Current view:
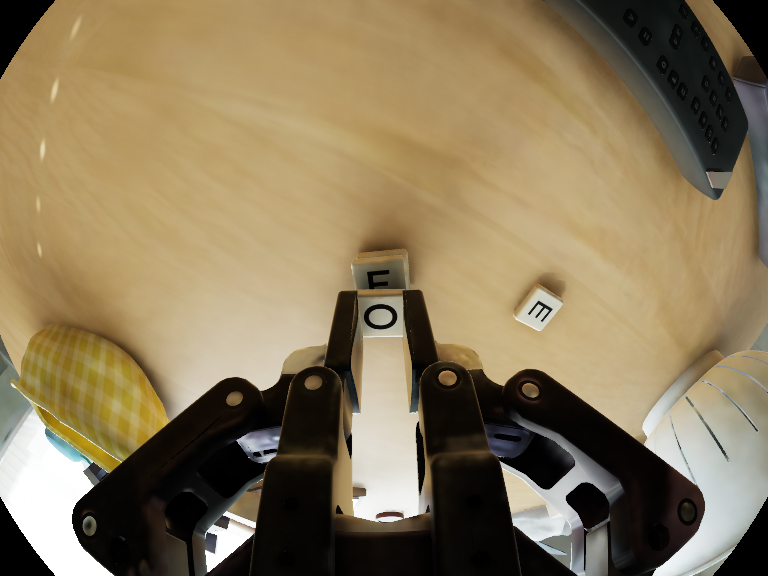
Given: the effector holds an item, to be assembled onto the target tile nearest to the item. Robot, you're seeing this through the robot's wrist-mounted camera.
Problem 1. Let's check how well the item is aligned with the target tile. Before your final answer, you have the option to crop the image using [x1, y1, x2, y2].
[320, 230, 470, 380]
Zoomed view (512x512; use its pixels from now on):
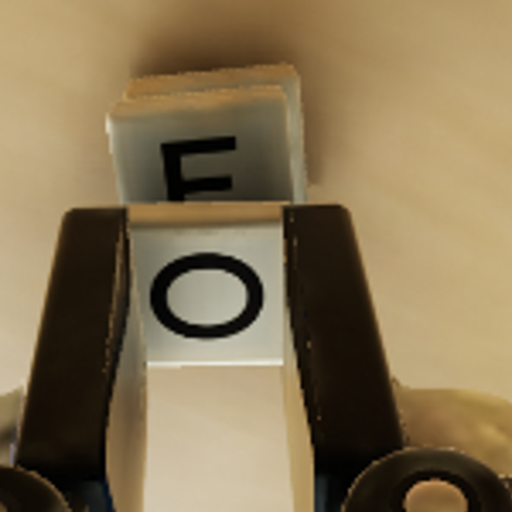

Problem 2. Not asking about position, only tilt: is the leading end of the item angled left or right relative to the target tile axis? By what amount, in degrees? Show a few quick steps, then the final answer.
Leading end at [207, 276]
10 mm back along its center line: [208, 332]
If it were straight, that would be at [208, 333]
The difference has a component of 0.4 px left
At about 10.23 px/mm, that's 0.4 / 10.23 = 0.0 mm
Its back end leans asin(0.0 / 10) = 0° that way
Final answer: 0 degrees

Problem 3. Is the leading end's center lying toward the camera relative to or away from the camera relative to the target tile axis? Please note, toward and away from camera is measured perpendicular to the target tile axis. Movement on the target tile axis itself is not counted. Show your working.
Leading end at [207, 276], target tile at [205, 186]
Gap along the axis ≈ 4.3 mm
Pushed straight on, it lands at [206, 253]
Its miss has a component of 67.5 px away from the camera
Scale that way ≈ 7.96 px/mm
Offset = 67.5 / 7.96 = 8.5 mm
Final answer: away

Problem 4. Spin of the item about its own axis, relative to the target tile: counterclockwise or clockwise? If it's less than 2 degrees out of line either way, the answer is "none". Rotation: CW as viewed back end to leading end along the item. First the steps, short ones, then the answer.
Across its leading end, its midline runs from [118, 277] to [295, 274]
Matched to the target tile, that would run from [119, 283] to [295, 267]
So it's rolled about 5° clockwise
Final answer: clockwise

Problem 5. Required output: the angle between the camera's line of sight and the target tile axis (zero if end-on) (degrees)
29 degrees

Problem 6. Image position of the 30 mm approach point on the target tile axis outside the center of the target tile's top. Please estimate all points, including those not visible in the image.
[210, 369]

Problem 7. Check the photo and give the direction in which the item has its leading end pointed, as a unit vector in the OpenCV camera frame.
[-0.02, -0.49, 0.87]

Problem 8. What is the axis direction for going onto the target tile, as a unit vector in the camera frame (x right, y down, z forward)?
[-0.02, -0.50, 0.87]
